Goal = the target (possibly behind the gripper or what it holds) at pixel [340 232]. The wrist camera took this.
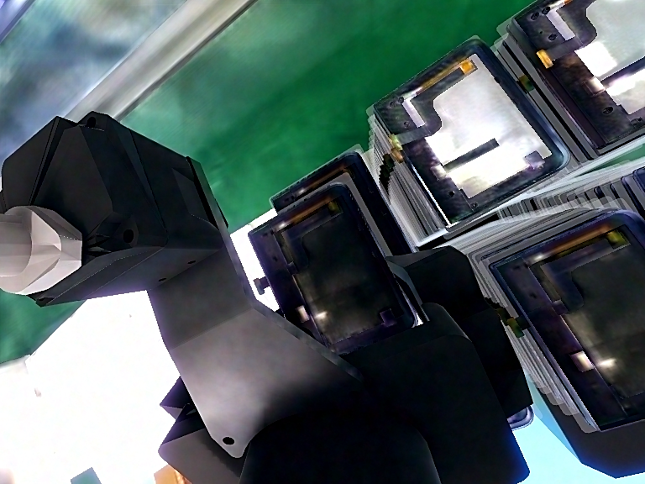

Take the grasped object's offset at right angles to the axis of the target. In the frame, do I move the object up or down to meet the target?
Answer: up

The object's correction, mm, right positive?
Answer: 7 mm

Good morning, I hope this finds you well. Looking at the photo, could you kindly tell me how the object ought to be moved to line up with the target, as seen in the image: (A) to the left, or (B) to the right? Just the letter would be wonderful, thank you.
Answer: B

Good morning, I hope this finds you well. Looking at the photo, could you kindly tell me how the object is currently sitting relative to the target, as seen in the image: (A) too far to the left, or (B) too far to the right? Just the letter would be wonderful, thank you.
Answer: A
